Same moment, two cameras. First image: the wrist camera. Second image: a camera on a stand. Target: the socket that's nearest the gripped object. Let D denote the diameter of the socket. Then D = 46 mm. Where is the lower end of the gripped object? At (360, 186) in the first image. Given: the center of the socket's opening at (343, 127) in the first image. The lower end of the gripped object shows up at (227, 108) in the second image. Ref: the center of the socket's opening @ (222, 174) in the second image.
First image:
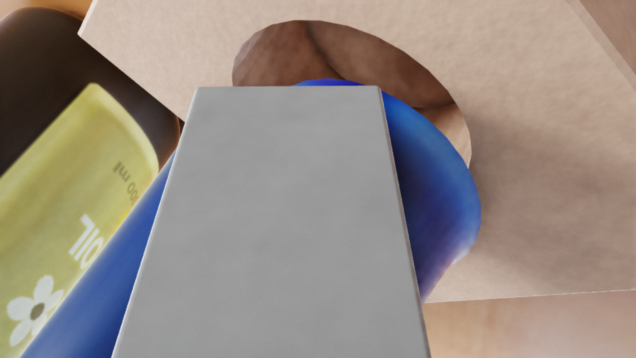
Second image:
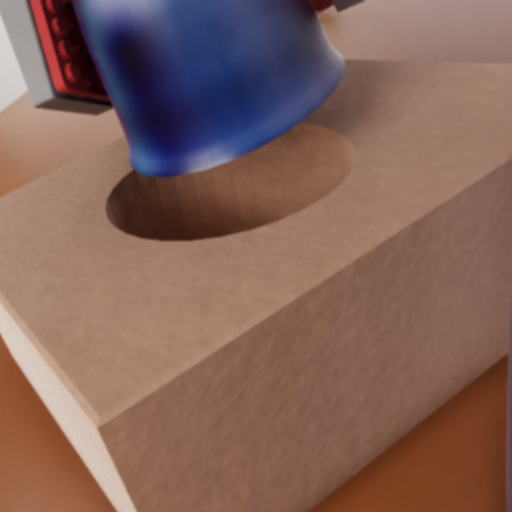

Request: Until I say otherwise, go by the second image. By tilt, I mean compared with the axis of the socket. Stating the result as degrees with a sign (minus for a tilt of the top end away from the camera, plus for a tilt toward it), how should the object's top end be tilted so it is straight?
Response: -4.0°

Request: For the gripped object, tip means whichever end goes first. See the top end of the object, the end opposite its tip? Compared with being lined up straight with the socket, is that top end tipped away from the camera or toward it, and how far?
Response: Toward the camera, 4.0 degrees.

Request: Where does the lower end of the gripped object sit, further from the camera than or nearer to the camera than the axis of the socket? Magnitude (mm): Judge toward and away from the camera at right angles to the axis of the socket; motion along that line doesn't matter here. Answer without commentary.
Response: further, 6.5 mm

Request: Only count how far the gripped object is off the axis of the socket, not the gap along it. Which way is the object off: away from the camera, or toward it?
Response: away

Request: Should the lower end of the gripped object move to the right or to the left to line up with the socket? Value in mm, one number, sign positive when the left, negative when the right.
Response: 3.4

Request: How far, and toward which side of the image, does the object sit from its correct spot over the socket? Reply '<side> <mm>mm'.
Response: right 3.4mm
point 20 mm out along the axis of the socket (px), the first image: (296, 214)
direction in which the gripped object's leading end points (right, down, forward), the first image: [0.51, -0.61, 0.60]
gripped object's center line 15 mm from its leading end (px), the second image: (195, 31)
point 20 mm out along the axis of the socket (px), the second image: (199, 66)
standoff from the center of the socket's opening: 9.8 mm
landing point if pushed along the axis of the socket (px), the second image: (237, 156)
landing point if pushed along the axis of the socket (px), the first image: (380, 145)

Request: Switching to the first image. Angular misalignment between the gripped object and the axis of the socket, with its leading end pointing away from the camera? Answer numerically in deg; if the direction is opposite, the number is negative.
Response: 7.3
